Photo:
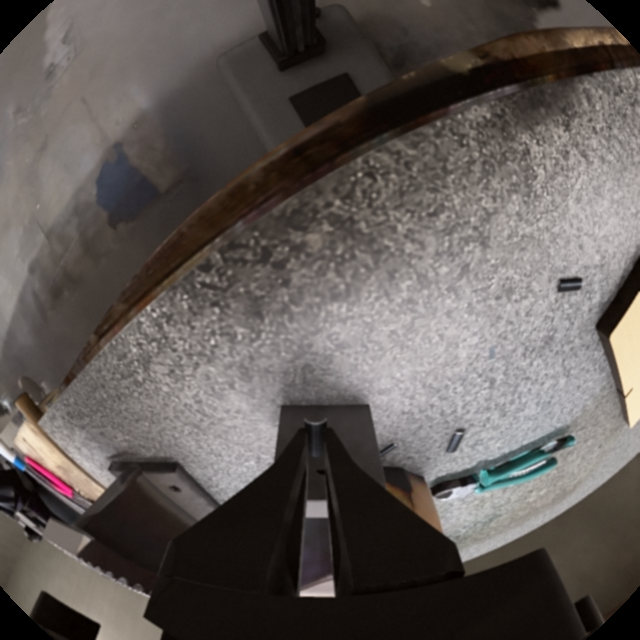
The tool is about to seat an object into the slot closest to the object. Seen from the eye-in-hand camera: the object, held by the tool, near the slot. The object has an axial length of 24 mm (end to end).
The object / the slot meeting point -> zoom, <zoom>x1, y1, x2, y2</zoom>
<zoom>270, 390, 380, 500</zoom>
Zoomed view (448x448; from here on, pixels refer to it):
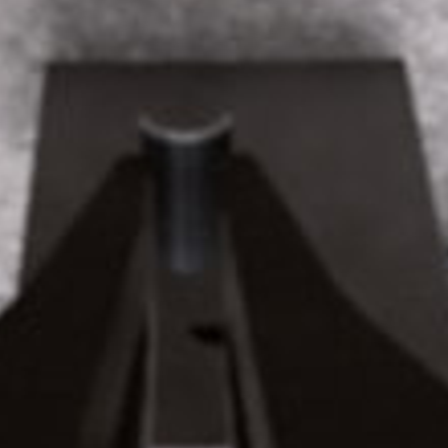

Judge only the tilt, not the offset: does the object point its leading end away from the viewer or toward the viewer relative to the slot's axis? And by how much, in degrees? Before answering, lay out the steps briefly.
If it were straight, the object would be seen about 36° from end-on
It's seen about 32° from end-on
Its tail end leans 36 - 32 = 4° toward the viewer, so its leading end points away from the viewer
=> away, 4°

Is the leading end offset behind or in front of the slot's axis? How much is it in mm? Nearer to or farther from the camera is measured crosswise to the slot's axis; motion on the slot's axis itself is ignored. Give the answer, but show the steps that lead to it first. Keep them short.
Leading end at (190, 263), slot at (223, 335)
Gap along the axis ≈ 18.2 mm
Pushed straight in, it lands at (190, 352)
Its miss has a component of 16.9 px toward the viewer
Scale that way ≈ 6.88 px/mm
Offset = 16.9 / 6.88 = 2.5 mm
=> in front, 2.5 mm

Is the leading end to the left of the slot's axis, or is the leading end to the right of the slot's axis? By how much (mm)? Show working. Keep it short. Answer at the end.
Leading end at (190, 263), slot at (223, 335)
Gap along the axis ≈ 18.2 mm
Pushed straight in, it lands at (190, 352)
Its miss has a component of 33.0 px to the left
Scale that way ≈ 8.56 px/mm
Offset = 33.0 / 8.56 = 3.9 mm
=> left, 3.9 mm

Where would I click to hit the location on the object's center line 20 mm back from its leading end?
(186, 151)

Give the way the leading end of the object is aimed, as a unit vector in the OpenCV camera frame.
[0.01, 0.86, 0.51]

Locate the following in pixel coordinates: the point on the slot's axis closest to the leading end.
(227, 246)
